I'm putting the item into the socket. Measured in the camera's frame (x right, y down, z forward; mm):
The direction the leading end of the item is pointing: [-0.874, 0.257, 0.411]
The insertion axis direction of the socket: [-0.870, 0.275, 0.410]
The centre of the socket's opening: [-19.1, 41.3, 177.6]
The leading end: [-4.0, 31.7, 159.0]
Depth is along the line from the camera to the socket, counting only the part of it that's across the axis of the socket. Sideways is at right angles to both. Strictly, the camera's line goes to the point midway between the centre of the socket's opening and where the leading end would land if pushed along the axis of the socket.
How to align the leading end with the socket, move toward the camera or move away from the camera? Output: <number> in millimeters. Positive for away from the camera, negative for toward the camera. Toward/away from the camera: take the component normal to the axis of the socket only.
10.6
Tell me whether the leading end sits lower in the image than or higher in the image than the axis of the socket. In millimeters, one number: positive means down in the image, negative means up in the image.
-2.4
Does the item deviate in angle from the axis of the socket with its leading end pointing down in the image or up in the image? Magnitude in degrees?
Up, 1.0°
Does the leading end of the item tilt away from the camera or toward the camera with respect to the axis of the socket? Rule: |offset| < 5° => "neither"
neither
